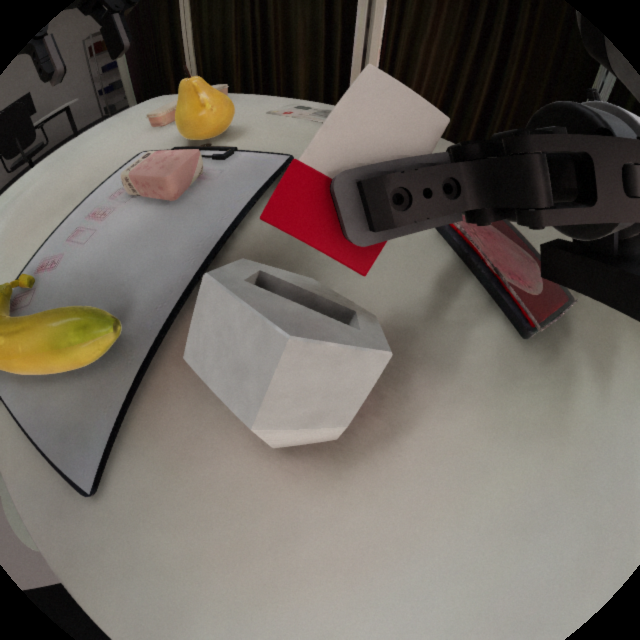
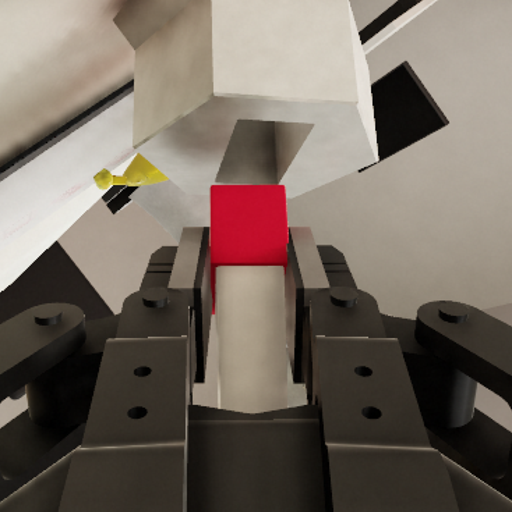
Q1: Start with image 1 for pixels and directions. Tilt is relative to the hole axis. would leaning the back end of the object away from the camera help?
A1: no

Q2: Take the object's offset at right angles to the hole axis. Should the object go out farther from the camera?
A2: No

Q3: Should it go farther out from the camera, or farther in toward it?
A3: Farther in toward the camera, 4 mm.

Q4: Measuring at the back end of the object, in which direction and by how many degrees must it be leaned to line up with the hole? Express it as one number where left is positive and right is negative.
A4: +6°

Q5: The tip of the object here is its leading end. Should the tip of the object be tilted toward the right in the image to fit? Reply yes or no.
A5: yes

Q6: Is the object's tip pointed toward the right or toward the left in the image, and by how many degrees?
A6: Toward the left, 6°

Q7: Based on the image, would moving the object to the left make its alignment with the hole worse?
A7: Yes
